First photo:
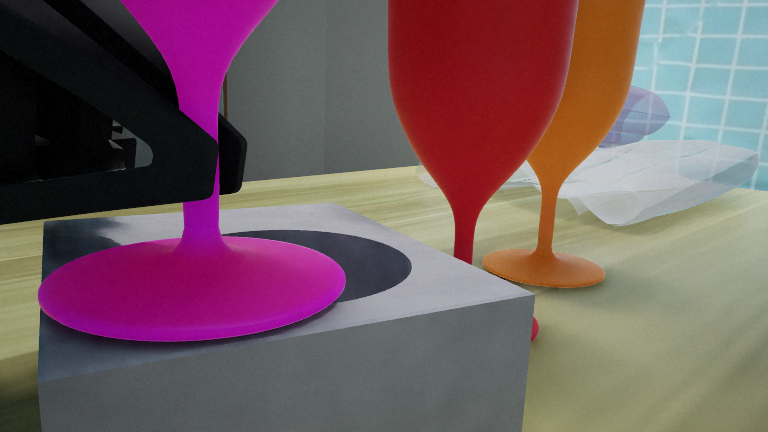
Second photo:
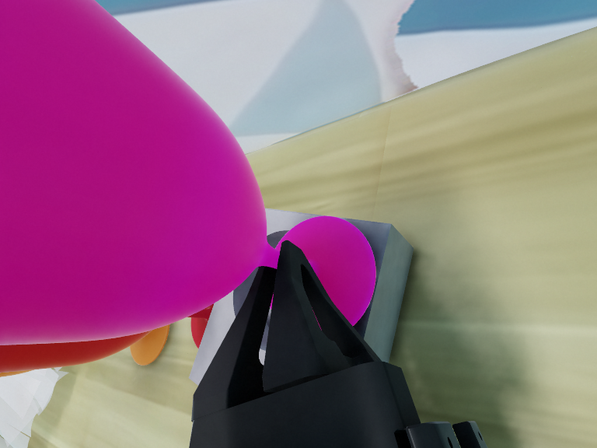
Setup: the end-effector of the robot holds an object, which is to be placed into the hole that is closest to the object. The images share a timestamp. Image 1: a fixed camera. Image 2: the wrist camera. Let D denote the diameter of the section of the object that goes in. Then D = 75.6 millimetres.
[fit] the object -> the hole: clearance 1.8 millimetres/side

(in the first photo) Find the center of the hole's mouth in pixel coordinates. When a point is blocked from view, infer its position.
(284, 260)
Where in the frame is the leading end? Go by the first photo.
(202, 282)
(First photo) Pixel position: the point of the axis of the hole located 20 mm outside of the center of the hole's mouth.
(284, 197)
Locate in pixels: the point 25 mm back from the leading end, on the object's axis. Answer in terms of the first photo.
(200, 189)
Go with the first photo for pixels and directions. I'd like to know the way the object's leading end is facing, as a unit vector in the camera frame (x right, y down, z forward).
[-0.04, 0.98, 0.22]
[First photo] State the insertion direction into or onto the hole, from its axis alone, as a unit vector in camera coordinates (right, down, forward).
[-0.04, 0.98, 0.21]
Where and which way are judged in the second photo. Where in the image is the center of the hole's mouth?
(276, 287)
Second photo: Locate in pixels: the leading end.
(316, 274)
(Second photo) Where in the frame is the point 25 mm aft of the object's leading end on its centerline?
(293, 266)
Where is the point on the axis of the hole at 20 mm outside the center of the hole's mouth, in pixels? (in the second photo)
(256, 282)
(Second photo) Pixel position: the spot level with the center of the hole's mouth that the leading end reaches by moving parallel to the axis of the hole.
(317, 274)
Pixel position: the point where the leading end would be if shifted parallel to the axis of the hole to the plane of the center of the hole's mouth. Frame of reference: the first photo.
(202, 286)
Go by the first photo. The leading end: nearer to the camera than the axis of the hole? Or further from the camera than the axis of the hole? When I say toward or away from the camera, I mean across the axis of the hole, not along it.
nearer
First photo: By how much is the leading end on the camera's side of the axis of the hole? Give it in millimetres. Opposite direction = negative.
21.9
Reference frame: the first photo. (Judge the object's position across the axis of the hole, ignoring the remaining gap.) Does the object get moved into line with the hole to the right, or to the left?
right
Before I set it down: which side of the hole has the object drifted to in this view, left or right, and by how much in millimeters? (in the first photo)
Left, 22.7 millimeters
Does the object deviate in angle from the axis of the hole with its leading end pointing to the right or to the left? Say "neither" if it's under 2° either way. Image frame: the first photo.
neither
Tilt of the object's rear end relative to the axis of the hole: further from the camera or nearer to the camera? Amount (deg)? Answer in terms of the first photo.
0°
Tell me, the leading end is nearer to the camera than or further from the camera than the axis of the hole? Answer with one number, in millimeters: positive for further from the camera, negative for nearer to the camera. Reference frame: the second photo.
-28.1
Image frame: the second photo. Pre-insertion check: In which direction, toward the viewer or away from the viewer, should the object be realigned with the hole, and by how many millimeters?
Away from the viewer, 28.1 mm
